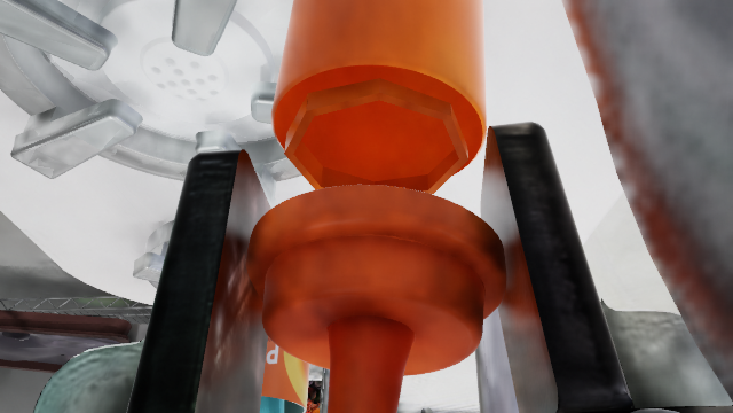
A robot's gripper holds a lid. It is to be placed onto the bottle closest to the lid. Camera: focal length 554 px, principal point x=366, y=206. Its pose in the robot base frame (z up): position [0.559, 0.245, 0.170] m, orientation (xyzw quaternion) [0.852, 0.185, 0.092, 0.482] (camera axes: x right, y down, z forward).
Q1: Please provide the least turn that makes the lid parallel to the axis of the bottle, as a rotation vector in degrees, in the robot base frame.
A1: [5, 4, 0]
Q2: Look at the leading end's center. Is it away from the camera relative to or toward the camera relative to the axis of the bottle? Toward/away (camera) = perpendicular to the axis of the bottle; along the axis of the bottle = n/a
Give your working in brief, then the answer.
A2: Leading end at x=376, y=258, bottle at x=375, y=157
Gap along the axis ≈ 19.1 mm
Pushed straight on, it lands at x=377, y=149
Its miss has a component of 8.3 px toward the camera
Scale that way ≈ 3.78 px/mm
Offset = 8.3 / 3.78 = 2.2 mm
=> toward
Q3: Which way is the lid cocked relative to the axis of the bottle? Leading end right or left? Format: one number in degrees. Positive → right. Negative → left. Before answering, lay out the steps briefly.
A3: Leading end at x=376, y=258
20 mm back along its center line: x=370, y=403
If it were straight, that would be at x=374, y=408
The difference has a component of 3.7 px left
At about 8.37 px/mm, that's 3.7 / 8.37 = 0.4 mm
Its rear end leans asin(0.4 / 20) = 1° that way, so its leading end points right
=> 1
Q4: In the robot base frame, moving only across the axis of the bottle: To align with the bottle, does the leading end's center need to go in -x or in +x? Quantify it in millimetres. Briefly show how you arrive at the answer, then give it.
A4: Move right ≈ -0.3 mm, along [0.91, 0.41, 0.00]
Move away from the camera ≈ 2.2 mm, along [0.41, -0.91, 0.00]
x: -0.3 × 0.91 + 2.2 × 0.41 = 0.6 mm
=> 0.6 mm +x
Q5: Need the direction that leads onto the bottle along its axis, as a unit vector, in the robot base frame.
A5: [0.00, 0.00, -1.00]
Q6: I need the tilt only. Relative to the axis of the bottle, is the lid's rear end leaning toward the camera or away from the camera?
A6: toward
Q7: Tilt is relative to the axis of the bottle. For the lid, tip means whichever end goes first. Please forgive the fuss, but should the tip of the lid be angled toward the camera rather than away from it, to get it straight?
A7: Yes
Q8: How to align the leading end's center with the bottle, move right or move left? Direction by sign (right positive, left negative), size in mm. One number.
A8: -0.3
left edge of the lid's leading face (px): x=251, y=254
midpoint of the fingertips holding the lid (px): x=368, y=177
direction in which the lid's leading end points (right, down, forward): [0.04, -0.80, 0.60]
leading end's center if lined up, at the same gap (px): x=373, y=265
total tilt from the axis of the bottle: 6 degrees
